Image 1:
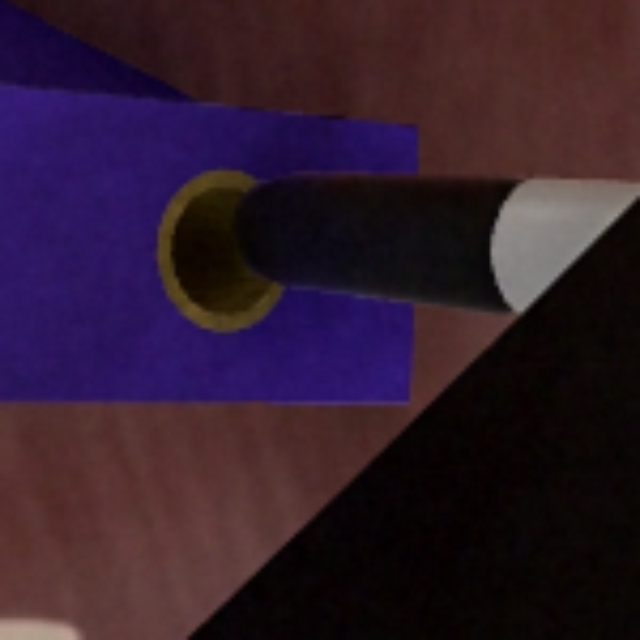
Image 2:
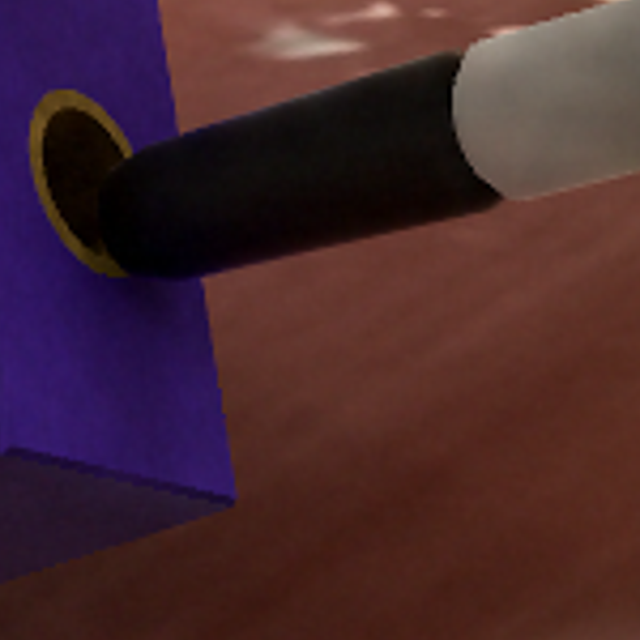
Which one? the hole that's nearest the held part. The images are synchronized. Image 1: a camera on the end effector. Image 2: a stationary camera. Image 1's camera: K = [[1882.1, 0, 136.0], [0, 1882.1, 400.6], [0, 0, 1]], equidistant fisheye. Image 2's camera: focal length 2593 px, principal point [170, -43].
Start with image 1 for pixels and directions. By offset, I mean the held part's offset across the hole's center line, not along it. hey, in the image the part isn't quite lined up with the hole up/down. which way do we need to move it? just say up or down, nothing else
down

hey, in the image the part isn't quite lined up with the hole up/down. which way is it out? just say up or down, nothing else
up

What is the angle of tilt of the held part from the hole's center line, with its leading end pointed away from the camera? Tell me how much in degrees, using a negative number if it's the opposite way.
-7

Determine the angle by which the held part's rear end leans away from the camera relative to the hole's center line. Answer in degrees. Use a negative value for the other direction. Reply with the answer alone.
7

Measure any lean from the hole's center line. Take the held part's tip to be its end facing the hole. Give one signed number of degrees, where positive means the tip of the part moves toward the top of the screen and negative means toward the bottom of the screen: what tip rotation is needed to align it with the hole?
-4

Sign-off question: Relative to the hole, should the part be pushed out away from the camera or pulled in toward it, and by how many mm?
In toward the camera, 2.9 mm

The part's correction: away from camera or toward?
Toward the camera.
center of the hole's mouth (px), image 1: [226, 250]
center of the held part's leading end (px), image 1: [260, 228]
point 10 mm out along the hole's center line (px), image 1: [298, 249]
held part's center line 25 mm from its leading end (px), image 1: [493, 244]
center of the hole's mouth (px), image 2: [91, 182]
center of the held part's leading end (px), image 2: [123, 224]
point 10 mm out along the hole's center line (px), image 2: [215, 131]
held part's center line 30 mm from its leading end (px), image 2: [514, 117]
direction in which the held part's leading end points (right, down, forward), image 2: [-0.78, 0.27, 0.56]
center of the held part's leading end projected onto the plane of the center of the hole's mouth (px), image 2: [115, 227]
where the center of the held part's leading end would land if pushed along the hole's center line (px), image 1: [255, 228]

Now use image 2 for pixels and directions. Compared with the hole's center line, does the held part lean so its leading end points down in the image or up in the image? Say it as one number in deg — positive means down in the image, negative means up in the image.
-5

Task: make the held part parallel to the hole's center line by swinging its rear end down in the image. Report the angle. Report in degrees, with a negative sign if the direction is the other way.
-5
